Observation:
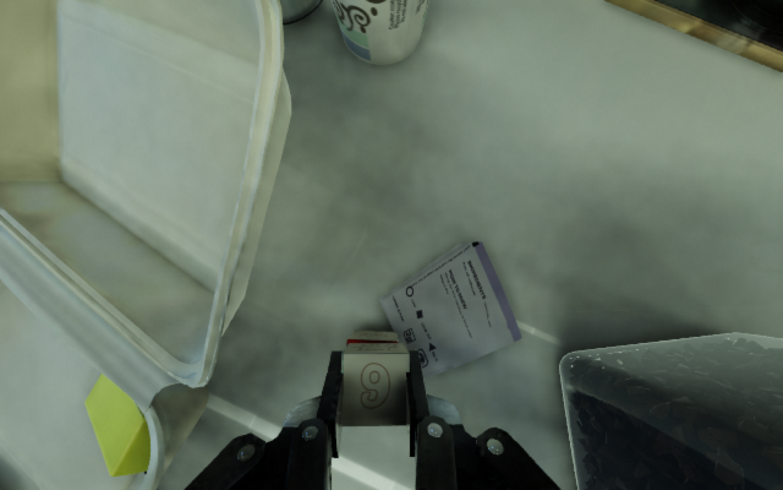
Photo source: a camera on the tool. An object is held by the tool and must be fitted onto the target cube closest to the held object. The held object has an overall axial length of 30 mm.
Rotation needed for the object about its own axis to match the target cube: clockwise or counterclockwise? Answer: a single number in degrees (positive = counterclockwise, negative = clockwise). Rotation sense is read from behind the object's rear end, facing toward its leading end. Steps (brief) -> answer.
Across its leading end, its midline runs from (347,372) to (404,371)
Matched to the target cube, that would run from (347,371) to (404,373)
So it's rolled about 2° counterclockwise
Answer: -2
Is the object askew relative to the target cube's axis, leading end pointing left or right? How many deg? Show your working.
Leading end at (376,372)
30 mm back along its center line: (375,388)
If it were straight, that would be at (373,394)
The difference has a component of 1.4 px right
At about 2.33 px/mm, that's 1.4 / 2.33 = 0.6 mm
Its rear end leans asin(0.6 / 30) = 1° that way, so its leading end points left
Answer: left, 1°
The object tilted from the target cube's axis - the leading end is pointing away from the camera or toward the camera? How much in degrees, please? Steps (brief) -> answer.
Leading end at (376,372)
30 mm back along its center line: (375,388)
If it were straight, that would be at (373,394)
The difference has a component of 5.5 px toward the camera
At about 2.45 px/mm, that's 5.5 / 2.45 = 2.2 mm
Its rear end leans asin(2.2 / 30) = 4° that way, so its leading end points away from the camera
Answer: away, 4°
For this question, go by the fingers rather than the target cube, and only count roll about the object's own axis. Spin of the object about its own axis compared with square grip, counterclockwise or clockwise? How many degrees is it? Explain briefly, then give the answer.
Across its leading end, its midline runs from (347,372) to (404,371)
Square in the fingers, that would run from (347,372) to (404,371)
So it's rolled about 0°
Answer: 0°
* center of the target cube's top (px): (371,367)
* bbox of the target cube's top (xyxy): [343, 338, 398, 397]
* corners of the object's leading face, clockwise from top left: (348,343), (404,342), (404,402), (346,402)
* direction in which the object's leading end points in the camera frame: [-0.04, 0.19, 0.98]
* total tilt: 4°
